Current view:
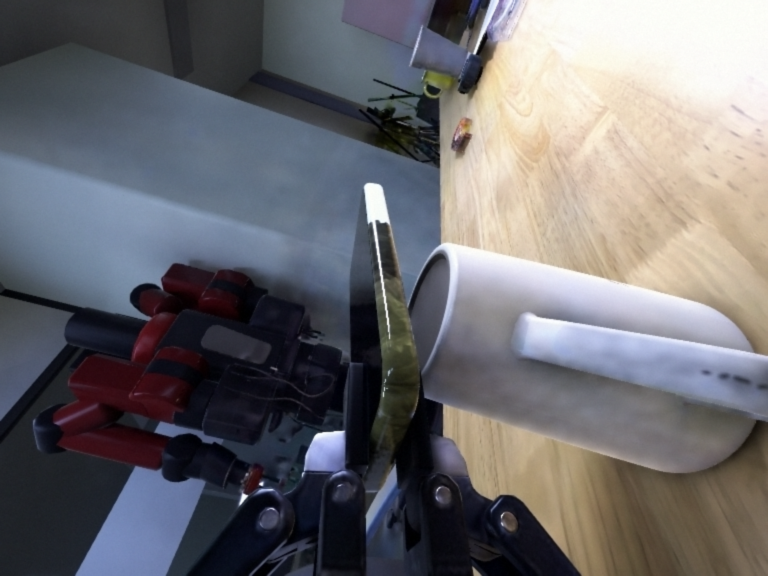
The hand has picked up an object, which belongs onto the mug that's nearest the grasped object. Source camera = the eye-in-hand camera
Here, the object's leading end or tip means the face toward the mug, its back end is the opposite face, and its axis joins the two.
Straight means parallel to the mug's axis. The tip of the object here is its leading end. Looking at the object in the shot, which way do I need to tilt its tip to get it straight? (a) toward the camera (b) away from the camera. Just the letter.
a
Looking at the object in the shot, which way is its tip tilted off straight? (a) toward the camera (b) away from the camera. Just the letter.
b
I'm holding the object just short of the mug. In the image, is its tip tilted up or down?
Up
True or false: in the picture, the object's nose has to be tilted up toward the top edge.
False
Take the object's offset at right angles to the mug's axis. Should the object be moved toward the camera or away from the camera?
toward the camera
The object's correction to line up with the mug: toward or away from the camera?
Toward
